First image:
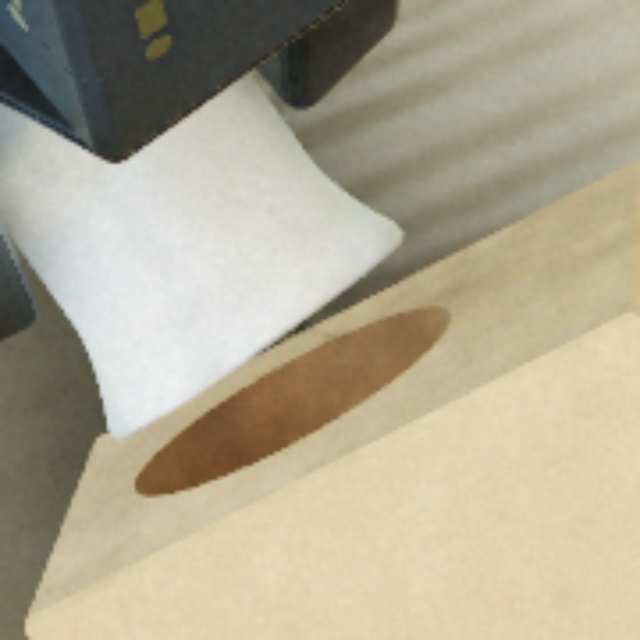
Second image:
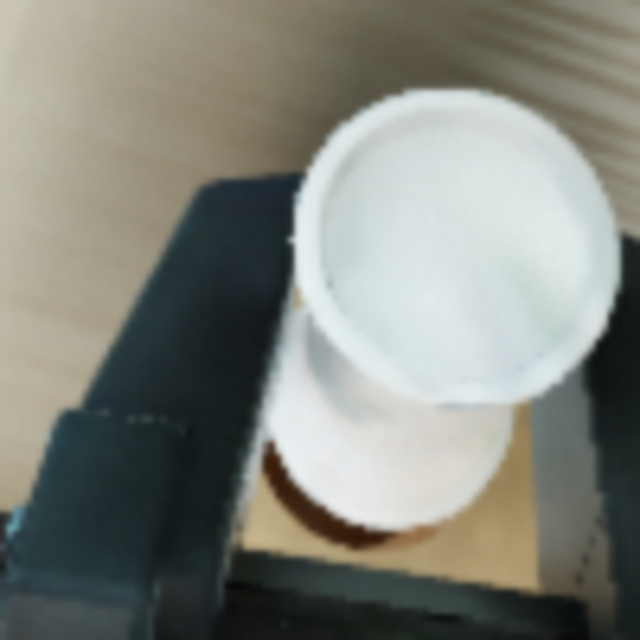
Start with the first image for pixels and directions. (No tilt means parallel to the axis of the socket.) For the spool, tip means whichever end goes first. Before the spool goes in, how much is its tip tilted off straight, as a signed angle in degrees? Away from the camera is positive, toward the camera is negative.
-8°
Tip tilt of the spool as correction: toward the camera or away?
As correction, the tip should be tilted 8° away from the camera.
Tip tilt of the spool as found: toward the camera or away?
As found, the tip is tilted 8° toward the camera.
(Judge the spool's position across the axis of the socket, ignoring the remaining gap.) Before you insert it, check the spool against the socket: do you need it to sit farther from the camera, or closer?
Closer
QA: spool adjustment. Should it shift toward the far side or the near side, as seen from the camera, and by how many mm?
Near side, 2.0 mm
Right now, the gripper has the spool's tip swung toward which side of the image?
Right
